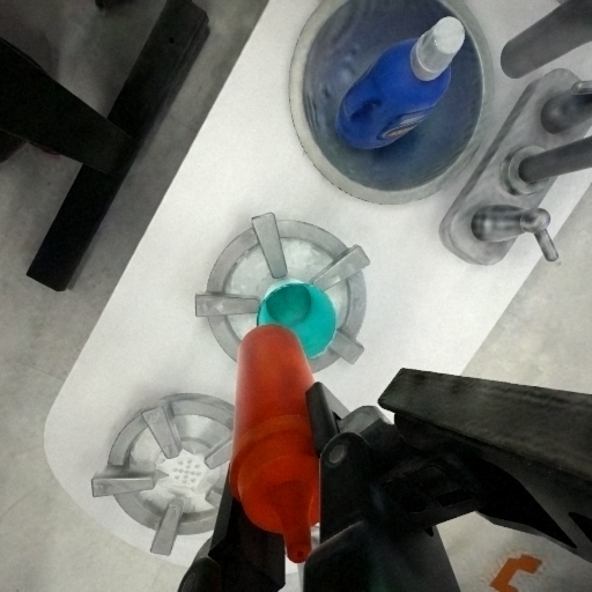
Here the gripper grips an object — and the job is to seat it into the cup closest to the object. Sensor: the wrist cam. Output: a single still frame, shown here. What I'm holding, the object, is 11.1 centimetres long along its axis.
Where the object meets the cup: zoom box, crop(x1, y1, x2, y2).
crop(90, 242, 440, 592)
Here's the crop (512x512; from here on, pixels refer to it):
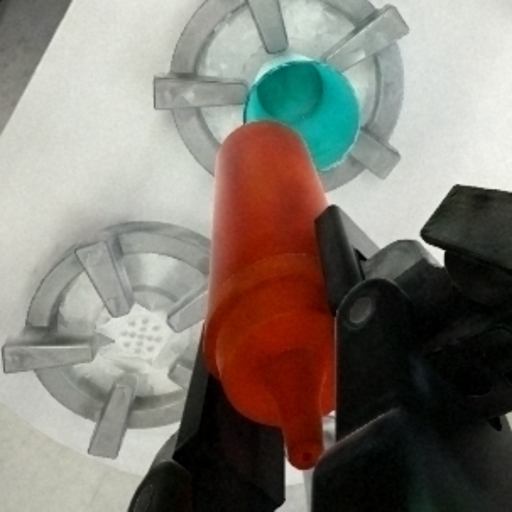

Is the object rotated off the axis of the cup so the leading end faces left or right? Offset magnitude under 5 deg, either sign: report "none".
none

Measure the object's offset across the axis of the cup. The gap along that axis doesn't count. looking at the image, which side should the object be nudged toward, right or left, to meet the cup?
right

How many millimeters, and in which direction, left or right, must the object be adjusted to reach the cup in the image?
19.0 mm, right

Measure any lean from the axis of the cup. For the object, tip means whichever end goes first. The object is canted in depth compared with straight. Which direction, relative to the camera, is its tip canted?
Toward the camera

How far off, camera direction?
9.6 mm too far from the camera.

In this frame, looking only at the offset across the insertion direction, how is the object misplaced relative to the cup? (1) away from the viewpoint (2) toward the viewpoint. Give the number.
1
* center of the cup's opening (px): (302, 119)
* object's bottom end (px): (263, 163)
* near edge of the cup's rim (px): (291, 64)
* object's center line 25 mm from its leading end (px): (267, 194)
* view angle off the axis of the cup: 16 deg
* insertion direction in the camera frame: [-0.10, -0.17, 0.98]
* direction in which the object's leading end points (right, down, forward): [-0.12, -0.23, 0.96]
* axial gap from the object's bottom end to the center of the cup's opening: 14.2 mm
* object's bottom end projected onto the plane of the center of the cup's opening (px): (262, 151)
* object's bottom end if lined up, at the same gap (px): (306, 128)
